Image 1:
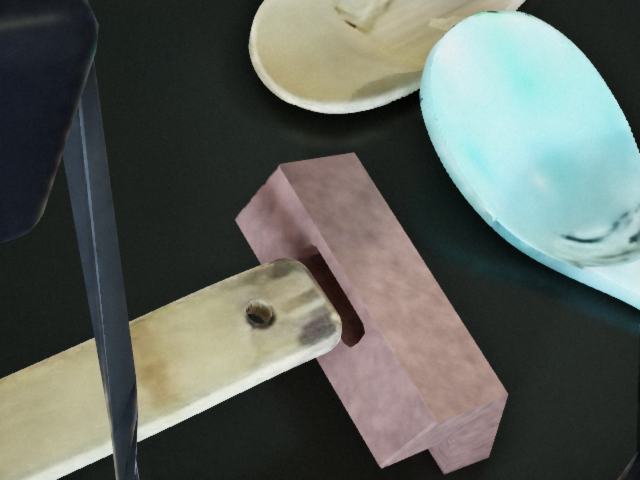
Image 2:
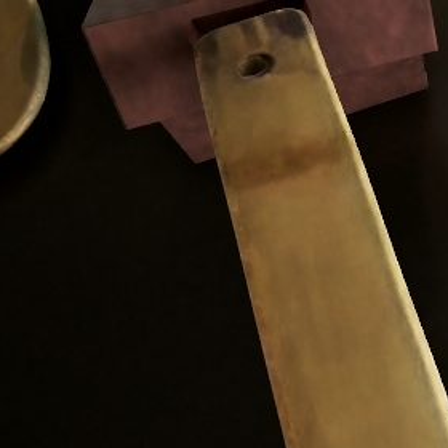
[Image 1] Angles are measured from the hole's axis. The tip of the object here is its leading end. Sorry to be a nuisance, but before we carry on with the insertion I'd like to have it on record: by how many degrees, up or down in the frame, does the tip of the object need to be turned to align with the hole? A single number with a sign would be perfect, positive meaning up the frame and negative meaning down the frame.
-8°

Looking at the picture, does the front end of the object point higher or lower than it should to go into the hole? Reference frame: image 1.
higher

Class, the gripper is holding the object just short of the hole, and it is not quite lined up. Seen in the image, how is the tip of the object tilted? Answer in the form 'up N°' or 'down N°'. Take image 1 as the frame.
up 8°

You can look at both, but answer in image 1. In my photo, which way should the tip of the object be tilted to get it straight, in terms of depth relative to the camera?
Away from the camera

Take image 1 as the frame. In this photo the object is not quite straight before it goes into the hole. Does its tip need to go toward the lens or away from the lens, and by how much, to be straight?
Away from the lens, 17°

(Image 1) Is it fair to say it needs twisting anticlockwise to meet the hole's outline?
No

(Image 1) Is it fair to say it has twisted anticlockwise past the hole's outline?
Yes
